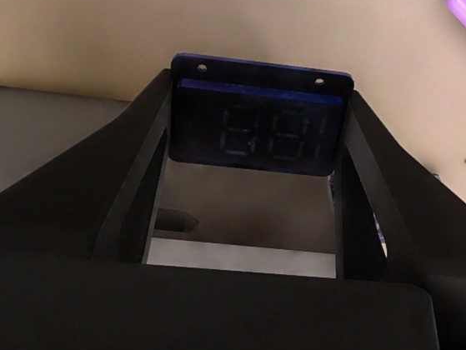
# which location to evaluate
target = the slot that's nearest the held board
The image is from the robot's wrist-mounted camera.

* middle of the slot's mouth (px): (113, 213)
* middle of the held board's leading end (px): (250, 167)
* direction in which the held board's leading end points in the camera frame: [-0.17, 0.78, 0.60]
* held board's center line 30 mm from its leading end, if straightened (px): (266, 62)
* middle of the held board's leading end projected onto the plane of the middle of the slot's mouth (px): (242, 224)
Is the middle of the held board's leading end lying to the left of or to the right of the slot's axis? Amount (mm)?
right, 35 mm
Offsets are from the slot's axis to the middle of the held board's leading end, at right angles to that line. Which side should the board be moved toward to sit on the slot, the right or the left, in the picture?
left
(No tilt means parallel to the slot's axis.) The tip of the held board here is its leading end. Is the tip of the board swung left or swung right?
It's swung right.
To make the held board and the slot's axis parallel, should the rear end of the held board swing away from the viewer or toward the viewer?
away
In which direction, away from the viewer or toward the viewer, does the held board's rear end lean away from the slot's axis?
toward
